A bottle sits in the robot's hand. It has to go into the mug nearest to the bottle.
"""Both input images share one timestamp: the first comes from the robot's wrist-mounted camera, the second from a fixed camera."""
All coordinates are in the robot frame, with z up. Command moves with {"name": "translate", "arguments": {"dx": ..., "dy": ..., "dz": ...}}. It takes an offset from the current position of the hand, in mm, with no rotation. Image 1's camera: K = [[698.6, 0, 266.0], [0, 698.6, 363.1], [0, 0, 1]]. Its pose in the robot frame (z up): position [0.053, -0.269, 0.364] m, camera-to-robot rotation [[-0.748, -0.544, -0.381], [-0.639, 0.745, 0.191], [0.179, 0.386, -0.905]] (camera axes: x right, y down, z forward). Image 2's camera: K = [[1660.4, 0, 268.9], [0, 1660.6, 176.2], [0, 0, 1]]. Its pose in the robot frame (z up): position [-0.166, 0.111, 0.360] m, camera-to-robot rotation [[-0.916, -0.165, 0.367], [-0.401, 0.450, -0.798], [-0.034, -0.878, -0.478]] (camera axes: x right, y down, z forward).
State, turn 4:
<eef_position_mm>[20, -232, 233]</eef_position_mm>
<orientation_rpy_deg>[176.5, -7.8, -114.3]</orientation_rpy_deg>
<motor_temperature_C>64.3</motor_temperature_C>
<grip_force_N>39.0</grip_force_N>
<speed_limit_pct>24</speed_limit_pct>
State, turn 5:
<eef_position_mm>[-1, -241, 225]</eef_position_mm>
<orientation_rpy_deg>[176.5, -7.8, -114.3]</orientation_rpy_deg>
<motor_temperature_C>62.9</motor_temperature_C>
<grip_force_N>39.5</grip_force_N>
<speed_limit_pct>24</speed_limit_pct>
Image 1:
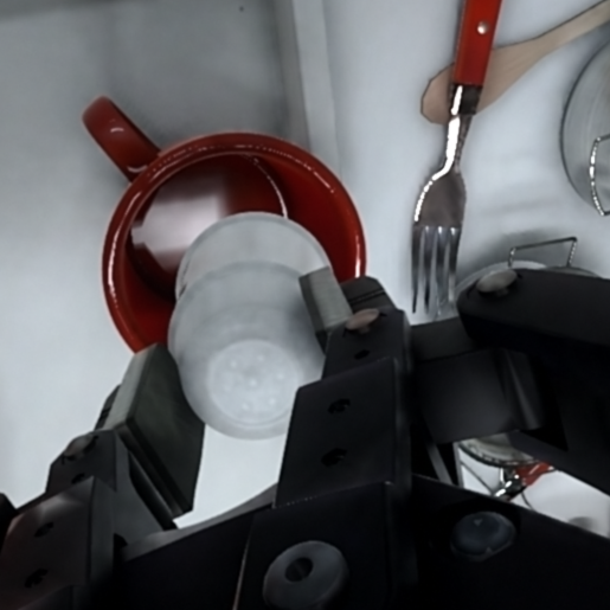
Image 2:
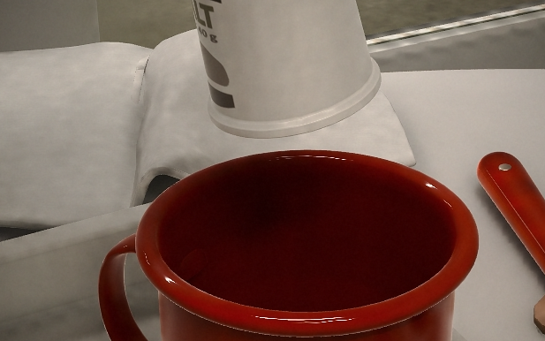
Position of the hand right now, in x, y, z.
[-1, -241, 225]
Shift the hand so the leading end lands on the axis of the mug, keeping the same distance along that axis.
{"name": "translate", "arguments": {"dx": -4, "dy": 3, "dz": 0}}
